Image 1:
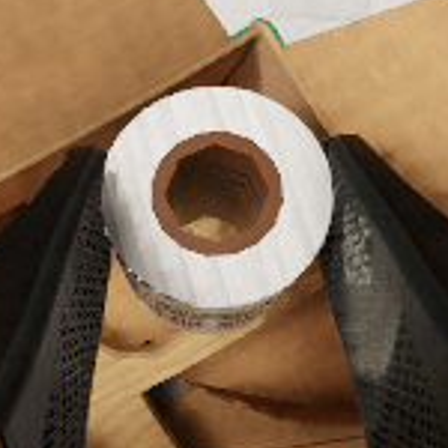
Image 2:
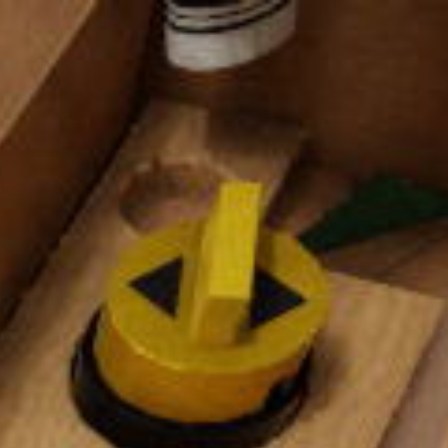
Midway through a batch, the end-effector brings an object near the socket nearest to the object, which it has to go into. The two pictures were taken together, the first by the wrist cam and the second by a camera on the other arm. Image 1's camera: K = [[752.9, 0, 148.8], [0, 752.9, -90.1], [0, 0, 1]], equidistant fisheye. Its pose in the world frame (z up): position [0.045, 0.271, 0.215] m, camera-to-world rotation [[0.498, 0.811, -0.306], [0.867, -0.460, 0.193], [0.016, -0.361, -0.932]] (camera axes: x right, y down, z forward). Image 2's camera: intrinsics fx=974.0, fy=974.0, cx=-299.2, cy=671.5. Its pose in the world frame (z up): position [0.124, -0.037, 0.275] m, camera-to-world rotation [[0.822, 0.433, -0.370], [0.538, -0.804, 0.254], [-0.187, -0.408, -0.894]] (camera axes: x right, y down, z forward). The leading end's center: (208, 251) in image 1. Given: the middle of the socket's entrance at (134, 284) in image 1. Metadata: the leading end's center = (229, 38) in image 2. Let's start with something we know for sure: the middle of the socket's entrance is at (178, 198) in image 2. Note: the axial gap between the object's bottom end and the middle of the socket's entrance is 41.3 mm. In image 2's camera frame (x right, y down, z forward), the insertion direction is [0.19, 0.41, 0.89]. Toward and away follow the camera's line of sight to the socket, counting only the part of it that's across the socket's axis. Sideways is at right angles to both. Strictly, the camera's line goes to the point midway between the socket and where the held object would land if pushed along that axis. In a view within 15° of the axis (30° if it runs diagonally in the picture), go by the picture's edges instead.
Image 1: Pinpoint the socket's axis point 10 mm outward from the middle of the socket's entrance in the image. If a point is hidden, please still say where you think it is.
(134, 289)
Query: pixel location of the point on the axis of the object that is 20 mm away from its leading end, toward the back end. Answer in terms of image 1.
(211, 230)
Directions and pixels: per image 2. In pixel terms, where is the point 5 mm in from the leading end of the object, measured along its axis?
(229, 20)
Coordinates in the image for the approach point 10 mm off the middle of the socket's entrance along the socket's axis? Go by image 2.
(186, 172)
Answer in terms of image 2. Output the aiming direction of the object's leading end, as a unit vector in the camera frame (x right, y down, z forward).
[0.35, 0.57, 0.74]
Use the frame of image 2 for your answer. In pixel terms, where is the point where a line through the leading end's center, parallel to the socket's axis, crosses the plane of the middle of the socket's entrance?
(192, 158)
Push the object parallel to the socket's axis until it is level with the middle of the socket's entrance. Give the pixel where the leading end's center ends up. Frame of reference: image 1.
(193, 238)
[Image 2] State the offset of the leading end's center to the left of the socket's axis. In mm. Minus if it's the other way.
-1
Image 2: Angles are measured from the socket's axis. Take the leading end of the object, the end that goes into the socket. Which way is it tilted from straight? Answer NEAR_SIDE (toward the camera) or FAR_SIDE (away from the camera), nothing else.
NEAR_SIDE
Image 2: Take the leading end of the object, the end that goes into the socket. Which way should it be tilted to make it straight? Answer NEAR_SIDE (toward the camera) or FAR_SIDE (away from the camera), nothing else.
FAR_SIDE
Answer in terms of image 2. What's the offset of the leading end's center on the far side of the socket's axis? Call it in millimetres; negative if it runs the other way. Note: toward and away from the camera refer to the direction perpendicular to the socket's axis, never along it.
19
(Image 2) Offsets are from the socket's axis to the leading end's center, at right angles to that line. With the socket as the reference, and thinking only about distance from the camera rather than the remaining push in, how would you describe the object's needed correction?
Closer to the camera
